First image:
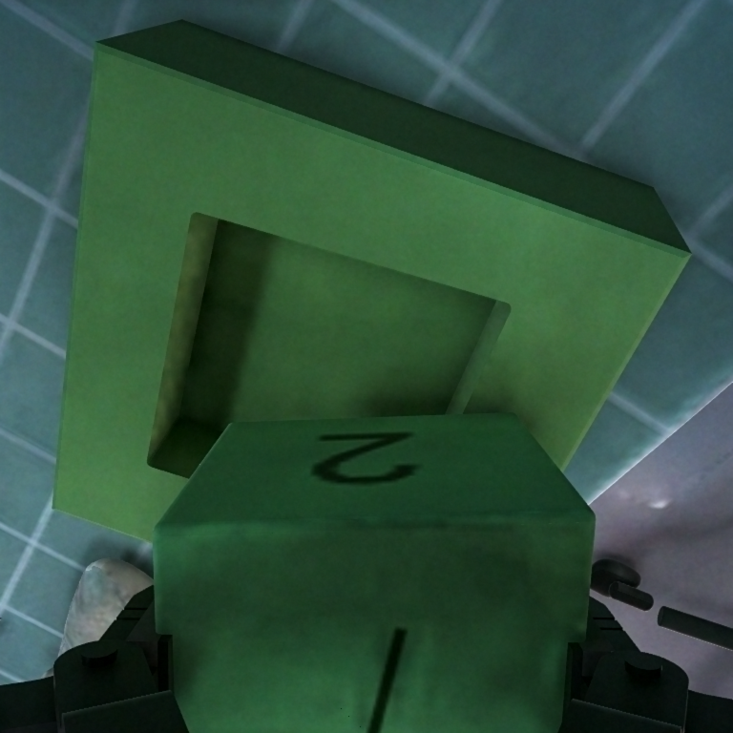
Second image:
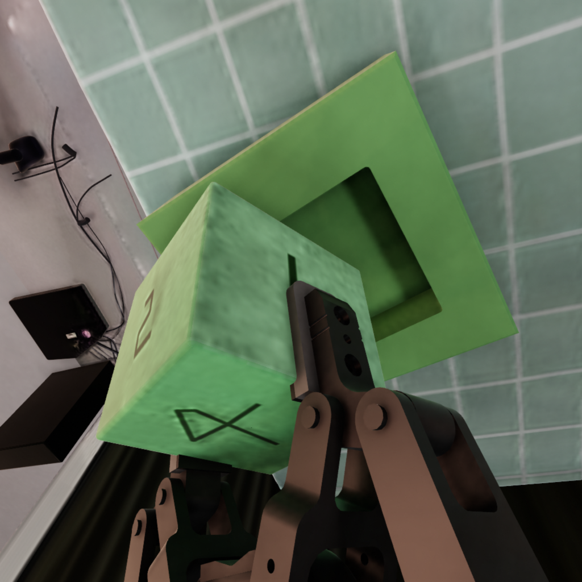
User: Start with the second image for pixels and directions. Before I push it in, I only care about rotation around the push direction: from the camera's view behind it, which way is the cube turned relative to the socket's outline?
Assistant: Counterclockwise
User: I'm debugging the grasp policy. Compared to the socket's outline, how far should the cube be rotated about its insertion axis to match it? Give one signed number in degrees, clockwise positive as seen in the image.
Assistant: 17°
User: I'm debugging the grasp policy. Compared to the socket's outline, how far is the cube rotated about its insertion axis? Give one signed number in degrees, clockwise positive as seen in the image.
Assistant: -17°
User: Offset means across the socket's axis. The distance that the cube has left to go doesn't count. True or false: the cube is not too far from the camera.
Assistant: True
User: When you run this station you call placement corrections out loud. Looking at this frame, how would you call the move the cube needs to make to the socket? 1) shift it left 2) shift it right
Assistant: 2
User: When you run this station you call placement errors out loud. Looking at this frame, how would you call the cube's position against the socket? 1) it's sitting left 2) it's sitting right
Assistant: 1
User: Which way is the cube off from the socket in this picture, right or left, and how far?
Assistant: Left, 38.2 mm
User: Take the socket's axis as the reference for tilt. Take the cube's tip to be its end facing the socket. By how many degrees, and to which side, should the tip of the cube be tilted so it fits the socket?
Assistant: 13° to the right
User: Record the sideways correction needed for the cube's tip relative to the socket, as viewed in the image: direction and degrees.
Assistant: Right, 13°
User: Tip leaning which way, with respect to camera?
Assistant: Toward the camera.
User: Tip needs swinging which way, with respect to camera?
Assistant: Away from the camera.
